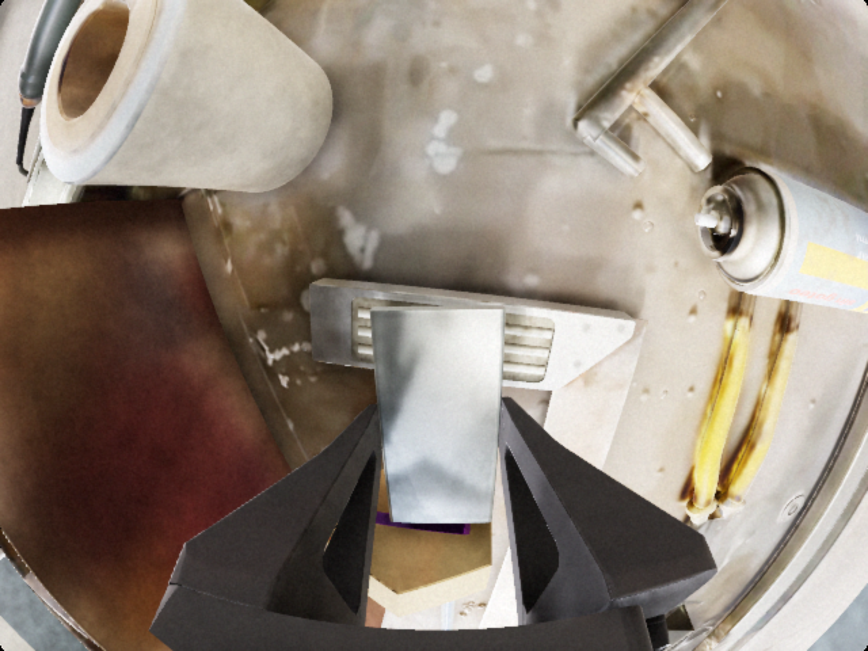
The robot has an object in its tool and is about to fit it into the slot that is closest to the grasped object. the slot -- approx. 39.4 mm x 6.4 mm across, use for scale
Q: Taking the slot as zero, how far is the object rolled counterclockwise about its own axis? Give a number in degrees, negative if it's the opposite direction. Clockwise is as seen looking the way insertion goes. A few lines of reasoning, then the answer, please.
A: Across its leading end, its midline runs from [390, 517] to [491, 517]
Matched to the slot, that would run from [391, 514] to [491, 520]
So it's rolled about 5° counterclockwise
Answer: +5
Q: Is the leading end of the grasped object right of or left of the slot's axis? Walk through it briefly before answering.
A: Leading end at [441, 518], slot at [414, 523]
Gap along the axis ≈ 6.0 mm
Pushed straight in, it lands at [440, 529]
Its miss has a component of 25.8 px right
Scale that way ≈ 2.6 px/mm
Offset = 25.8 / 2.6 = 9.9 mm
Answer: Right
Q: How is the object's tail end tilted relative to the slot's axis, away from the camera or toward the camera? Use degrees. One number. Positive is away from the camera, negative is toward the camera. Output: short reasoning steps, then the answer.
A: Leading end at [441, 518]
50 mm back along its center line: [439, 403]
If it were straight, that would be at [450, 403]
The difference has a component of 0.7 px toward the camera
At about 1.49 px/mm, that's 0.7 / 1.49 = 0.5 mm
Its tail end leans asin(0.5 / 50) = 1° that way, so its leading end points away from the camera
Answer: -1
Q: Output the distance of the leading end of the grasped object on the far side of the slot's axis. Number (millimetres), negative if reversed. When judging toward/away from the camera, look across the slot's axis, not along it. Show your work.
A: Leading end at [441, 518], slot at [414, 523]
Gap along the axis ≈ 6.0 mm
Pushed straight in, it lands at [440, 529]
Its miss has a component of 4.7 px toward the camera
Scale that way ≈ 1.79 px/mm
Offset = 4.7 / 1.79 = 2.6 mm
Answer: -2.6
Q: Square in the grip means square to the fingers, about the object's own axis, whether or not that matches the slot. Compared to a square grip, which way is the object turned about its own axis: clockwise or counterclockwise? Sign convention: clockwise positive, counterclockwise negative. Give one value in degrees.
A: +1
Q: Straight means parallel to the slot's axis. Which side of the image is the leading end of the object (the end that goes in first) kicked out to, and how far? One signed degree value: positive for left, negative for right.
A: -4°
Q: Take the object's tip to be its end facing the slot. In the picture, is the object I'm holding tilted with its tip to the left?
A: No
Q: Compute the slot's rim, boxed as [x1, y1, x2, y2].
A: [363, 510, 465, 534]
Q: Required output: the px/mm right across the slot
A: 2.6
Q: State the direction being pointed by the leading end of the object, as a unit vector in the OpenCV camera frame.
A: [0.02, 0.96, 0.27]
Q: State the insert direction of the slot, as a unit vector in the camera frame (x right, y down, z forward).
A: [-0.05, 0.96, 0.27]
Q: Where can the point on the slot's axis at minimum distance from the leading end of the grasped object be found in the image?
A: [414, 512]
